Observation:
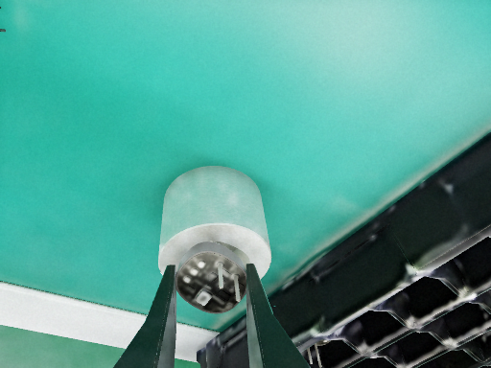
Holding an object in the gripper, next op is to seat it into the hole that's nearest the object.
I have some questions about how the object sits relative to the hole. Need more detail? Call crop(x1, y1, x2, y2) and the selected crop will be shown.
crop(120, 160, 320, 360)
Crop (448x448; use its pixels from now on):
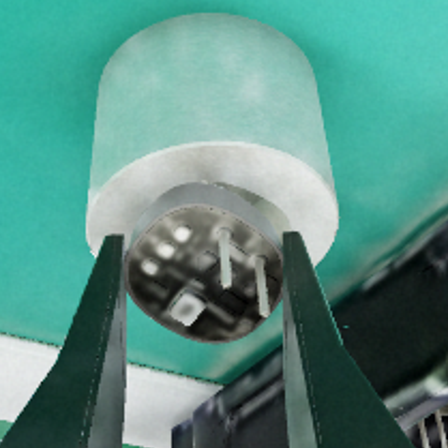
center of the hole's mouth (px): (214, 231)
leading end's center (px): (205, 245)
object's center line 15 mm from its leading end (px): (206, 290)
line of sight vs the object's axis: 29°
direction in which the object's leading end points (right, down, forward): [-0.09, -0.30, 0.95]
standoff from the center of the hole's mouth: 5.1 mm
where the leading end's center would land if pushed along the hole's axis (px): (205, 223)
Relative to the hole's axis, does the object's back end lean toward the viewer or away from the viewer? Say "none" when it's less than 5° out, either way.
toward
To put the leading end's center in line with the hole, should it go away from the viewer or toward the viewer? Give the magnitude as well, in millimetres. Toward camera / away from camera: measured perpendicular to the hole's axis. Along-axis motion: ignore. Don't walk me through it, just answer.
2.6 mm away
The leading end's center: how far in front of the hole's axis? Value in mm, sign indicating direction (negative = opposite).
2.6
